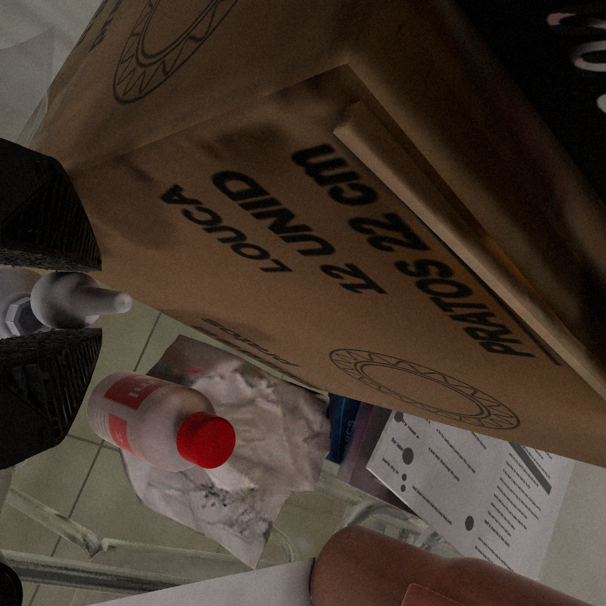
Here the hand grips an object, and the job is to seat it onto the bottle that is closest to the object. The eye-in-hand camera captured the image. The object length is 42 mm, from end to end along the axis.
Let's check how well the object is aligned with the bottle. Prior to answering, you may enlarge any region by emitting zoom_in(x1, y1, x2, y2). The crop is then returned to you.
zoom_in(0, 220, 170, 390)
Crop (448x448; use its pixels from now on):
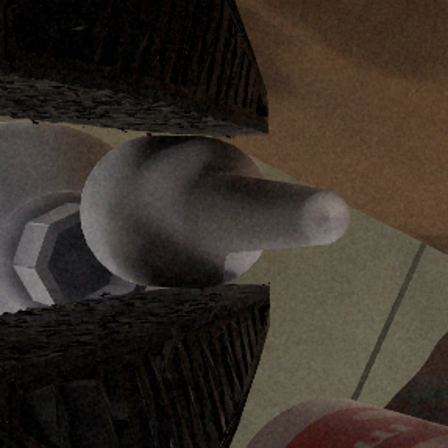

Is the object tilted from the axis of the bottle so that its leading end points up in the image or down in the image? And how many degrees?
down, 1 degree

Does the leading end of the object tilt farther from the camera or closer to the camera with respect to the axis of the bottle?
closer

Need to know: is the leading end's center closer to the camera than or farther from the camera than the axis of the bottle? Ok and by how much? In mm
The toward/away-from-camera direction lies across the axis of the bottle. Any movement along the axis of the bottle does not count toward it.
farther, 4.4 mm

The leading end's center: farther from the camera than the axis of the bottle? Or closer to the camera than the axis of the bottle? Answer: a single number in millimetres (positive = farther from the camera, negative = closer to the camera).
4.4

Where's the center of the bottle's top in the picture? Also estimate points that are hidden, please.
[97, 261]

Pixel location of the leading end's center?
[153, 210]

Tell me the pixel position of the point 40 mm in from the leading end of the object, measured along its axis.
[318, 216]

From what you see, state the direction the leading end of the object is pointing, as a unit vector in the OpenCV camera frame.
[-0.75, -0.02, 0.66]

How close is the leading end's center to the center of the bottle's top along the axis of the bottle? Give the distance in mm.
5.7 mm

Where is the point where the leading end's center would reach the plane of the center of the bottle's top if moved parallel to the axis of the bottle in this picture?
[139, 209]

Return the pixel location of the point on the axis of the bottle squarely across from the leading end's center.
[110, 263]

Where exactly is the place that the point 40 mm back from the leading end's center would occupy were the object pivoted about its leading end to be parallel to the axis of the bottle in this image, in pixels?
[272, 218]
